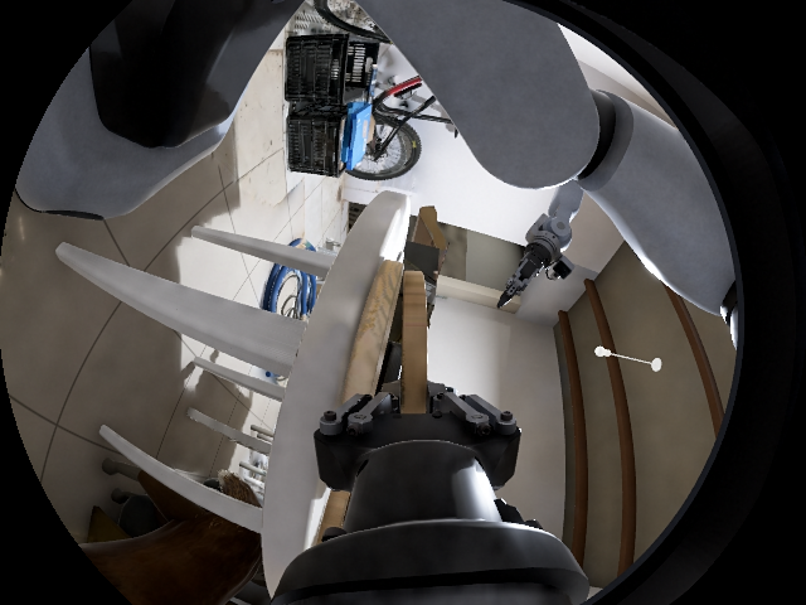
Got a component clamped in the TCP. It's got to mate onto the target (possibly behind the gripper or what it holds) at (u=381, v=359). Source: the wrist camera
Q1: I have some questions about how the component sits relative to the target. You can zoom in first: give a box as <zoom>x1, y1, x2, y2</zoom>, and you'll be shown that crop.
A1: <zoom>280, 200, 590, 510</zoom>
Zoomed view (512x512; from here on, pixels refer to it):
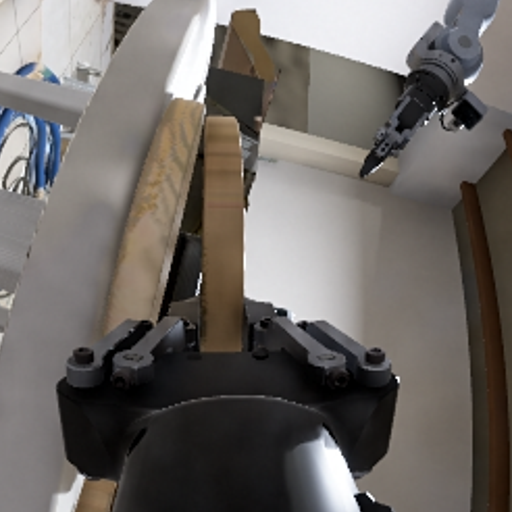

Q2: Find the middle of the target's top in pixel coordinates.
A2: (168, 263)

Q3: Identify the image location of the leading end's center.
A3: (202, 273)

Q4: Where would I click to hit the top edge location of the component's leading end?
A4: (205, 124)

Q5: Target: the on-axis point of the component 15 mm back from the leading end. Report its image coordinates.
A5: (225, 273)

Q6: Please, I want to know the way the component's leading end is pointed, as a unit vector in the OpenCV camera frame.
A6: [-1.00, -0.02, 0.01]

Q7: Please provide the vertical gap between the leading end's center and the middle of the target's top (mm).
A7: 22.8 mm

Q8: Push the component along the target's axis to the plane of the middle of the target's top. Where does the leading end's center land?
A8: (168, 265)

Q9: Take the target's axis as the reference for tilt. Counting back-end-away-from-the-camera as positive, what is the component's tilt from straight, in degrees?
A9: -3 degrees

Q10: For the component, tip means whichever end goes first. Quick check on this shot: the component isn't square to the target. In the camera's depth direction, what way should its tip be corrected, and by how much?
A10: Toward the camera, 3°

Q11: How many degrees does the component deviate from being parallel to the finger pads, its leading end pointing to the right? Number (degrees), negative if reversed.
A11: -90

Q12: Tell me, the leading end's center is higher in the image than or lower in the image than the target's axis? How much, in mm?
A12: Lower, 1.5 mm
